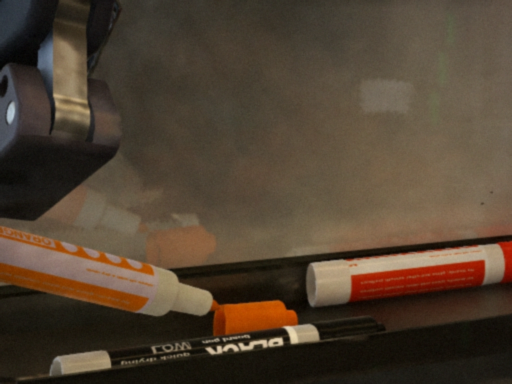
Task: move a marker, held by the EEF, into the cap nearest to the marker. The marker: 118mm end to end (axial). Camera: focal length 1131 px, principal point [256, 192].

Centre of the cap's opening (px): [219, 328]
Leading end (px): [218, 307]
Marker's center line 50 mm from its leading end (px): [109, 270]
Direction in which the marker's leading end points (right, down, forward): [0.74, 0.31, 0.59]
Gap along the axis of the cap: 1.8 mm
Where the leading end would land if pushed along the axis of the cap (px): [223, 307]
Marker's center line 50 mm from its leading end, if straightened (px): [86, 310]
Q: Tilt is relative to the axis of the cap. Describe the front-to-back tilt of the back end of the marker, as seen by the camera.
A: Leaning toward the camera
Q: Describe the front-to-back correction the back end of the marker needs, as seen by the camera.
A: Leaning away from the camera
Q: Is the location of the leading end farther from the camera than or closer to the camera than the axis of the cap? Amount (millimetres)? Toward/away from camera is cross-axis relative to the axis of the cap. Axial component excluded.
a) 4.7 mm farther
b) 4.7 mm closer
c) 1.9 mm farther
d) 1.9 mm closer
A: b
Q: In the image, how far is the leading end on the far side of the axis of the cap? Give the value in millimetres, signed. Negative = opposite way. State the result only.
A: -4.7
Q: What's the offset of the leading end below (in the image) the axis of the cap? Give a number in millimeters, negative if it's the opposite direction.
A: -8.1
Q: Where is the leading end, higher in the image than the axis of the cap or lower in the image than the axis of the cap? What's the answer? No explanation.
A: Higher
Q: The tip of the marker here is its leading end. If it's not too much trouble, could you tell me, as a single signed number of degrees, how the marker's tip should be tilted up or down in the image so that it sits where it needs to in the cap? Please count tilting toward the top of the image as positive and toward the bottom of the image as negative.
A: +15°
